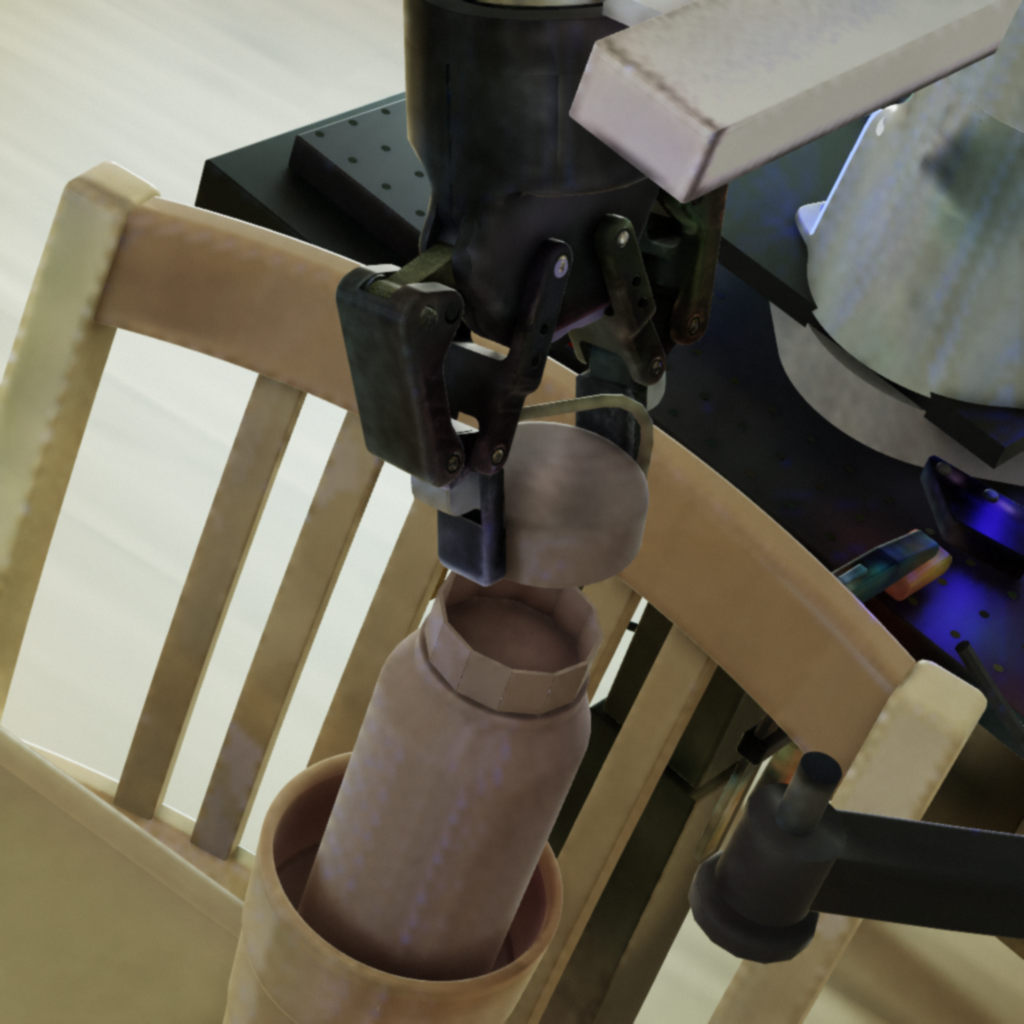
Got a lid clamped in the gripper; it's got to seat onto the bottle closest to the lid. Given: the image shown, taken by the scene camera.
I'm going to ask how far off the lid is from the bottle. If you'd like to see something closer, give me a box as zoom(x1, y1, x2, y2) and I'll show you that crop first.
zoom(210, 450, 670, 910)
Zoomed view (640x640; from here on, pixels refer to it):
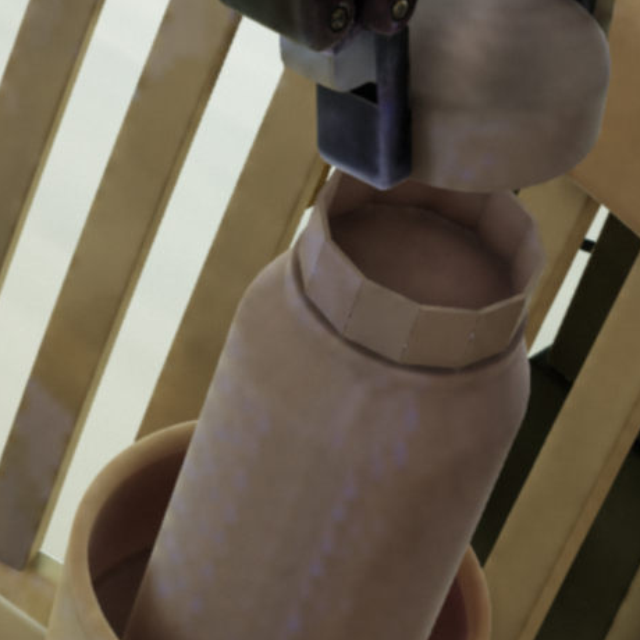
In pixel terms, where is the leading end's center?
[464, 106]
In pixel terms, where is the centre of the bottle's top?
[432, 228]
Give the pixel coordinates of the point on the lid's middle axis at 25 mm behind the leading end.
[478, 13]
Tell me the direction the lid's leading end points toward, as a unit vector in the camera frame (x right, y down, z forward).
[-0.11, 0.79, 0.60]
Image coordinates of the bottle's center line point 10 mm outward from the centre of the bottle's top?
[445, 196]
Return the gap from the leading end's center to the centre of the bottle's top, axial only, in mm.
36.9 mm
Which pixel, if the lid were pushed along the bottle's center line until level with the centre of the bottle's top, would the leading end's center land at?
[417, 228]
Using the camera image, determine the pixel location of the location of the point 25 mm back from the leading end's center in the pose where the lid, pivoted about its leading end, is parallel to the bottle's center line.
[497, 20]
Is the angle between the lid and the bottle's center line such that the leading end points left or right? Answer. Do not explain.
Right
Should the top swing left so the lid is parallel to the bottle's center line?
No
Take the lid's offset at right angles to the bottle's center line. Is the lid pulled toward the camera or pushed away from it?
pulled
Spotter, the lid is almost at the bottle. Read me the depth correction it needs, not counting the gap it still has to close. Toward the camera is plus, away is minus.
-1.8 mm
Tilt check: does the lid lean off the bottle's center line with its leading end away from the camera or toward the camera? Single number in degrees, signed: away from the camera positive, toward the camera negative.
-1
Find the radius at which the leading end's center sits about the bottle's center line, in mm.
3.7 mm
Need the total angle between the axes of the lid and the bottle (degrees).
10°
